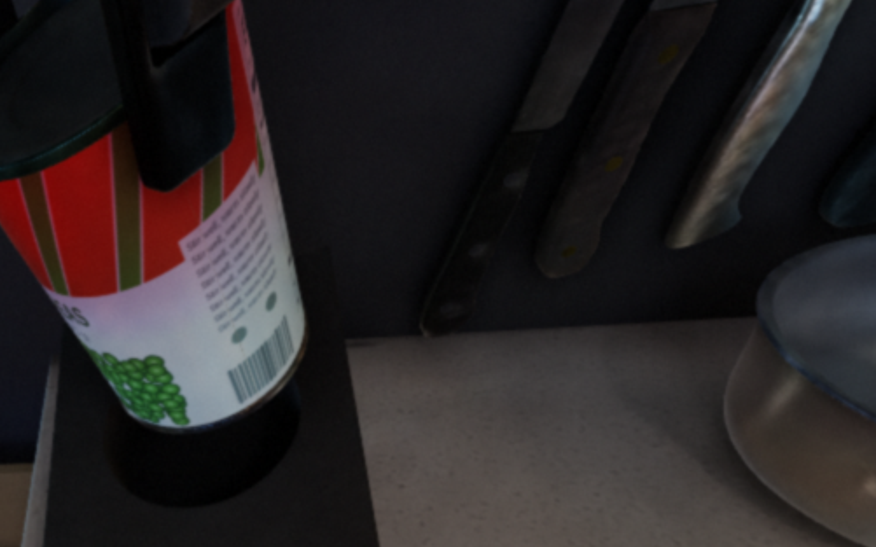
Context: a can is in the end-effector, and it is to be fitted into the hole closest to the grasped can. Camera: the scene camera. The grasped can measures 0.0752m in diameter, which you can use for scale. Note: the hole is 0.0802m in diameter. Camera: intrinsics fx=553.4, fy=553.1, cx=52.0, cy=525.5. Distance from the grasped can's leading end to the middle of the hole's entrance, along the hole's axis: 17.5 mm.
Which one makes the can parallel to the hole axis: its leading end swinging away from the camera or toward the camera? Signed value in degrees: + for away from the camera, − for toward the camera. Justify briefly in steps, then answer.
Leading end at (203, 351)
50 mm back along its center line: (160, 252)
If it were straight, that would be at (171, 250)
The difference has a component of 3.2 px away from the camera
At about 2.07 px/mm, that's 3.2 / 2.07 = 1.5 mm
Its back end leans asin(1.5 / 50) = 2° that way, so its leading end points toward the camera
=> +2

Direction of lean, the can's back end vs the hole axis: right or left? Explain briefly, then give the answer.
Leading end at (203, 351)
50 mm back along its center line: (160, 252)
If it were straight, that would be at (171, 250)
The difference has a component of 10.2 px left
At about 3.34 px/mm, that's 10.2 / 3.34 = 3.1 mm
Its back end leans asin(3.1 / 50) = 4° that way, so its leading end points right
=> left

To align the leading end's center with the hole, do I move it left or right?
left

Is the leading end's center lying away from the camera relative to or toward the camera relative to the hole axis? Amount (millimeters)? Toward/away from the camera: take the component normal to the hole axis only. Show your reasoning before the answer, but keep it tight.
Leading end at (203, 351), hole at (194, 419)
Gap along the axis ≈ 17.5 mm
Pushed straight in, it lands at (212, 378)
Its miss has a component of 30.7 px away from the camera
Scale that way ≈ 1.92 px/mm
Offset = 30.7 / 1.92 = 16.0 mm
=> 16.0 mm away
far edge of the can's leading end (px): (180, 291)
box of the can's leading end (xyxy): [115, 275, 308, 434]
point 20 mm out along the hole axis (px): (182, 390)
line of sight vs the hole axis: 36 deg
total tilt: 4 deg
